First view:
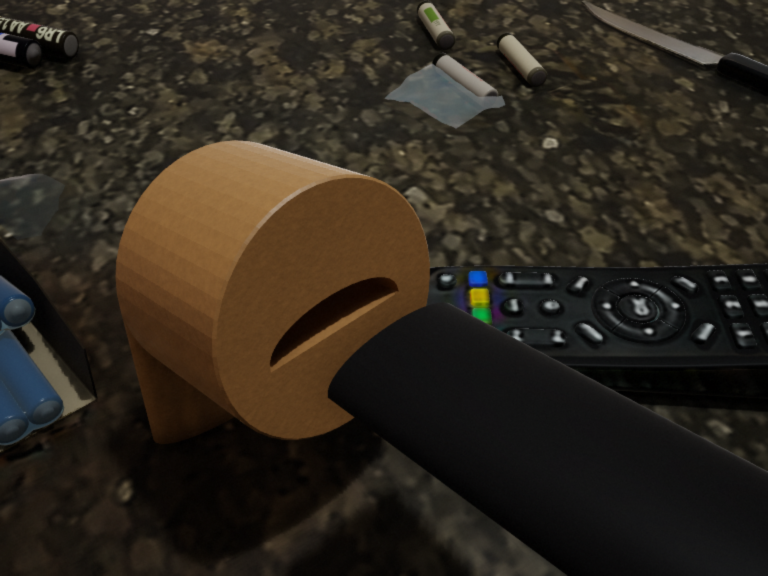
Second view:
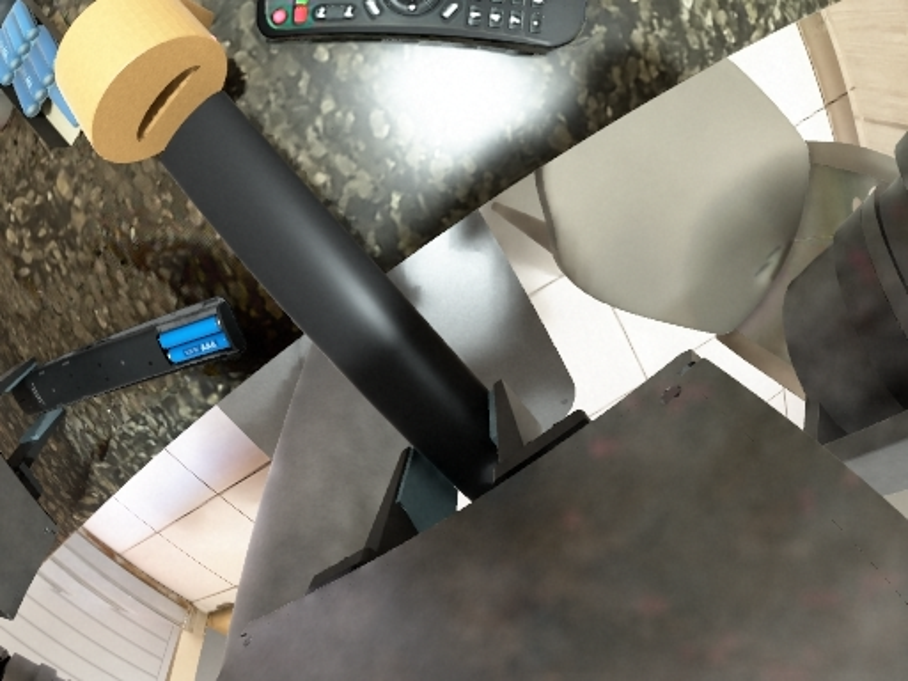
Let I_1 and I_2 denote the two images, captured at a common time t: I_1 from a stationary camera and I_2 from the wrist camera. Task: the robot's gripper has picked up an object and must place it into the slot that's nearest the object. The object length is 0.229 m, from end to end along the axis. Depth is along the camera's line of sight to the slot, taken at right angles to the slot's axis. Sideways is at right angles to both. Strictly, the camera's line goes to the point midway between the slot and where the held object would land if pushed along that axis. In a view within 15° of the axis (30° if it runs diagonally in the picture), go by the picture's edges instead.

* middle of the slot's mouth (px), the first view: (335, 312)
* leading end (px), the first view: (393, 338)
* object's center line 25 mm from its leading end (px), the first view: (480, 389)
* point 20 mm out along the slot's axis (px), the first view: (394, 342)
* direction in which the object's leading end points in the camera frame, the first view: [-0.68, -0.37, 0.64]
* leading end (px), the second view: (185, 126)
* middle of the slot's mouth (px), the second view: (161, 102)
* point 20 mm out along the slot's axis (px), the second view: (185, 132)
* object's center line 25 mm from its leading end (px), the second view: (221, 169)
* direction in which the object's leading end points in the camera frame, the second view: [-0.64, -0.73, -0.23]
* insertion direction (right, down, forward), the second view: [-0.65, -0.74, -0.15]
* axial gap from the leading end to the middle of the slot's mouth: 17.9 mm
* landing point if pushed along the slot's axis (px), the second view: (165, 99)
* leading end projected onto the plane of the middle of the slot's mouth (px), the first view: (340, 311)
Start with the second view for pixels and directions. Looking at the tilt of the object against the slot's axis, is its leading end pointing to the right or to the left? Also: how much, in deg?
0°
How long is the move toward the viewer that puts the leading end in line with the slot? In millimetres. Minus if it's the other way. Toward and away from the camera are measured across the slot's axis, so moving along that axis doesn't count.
0.0
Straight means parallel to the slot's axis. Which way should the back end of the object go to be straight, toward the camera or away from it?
Toward the camera, by 4°.
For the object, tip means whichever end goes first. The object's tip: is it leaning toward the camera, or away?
toward
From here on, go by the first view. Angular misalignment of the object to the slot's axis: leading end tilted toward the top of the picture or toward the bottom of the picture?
up
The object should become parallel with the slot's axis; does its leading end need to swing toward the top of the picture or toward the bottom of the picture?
down
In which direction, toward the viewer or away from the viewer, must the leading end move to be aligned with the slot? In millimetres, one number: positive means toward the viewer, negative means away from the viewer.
1.5
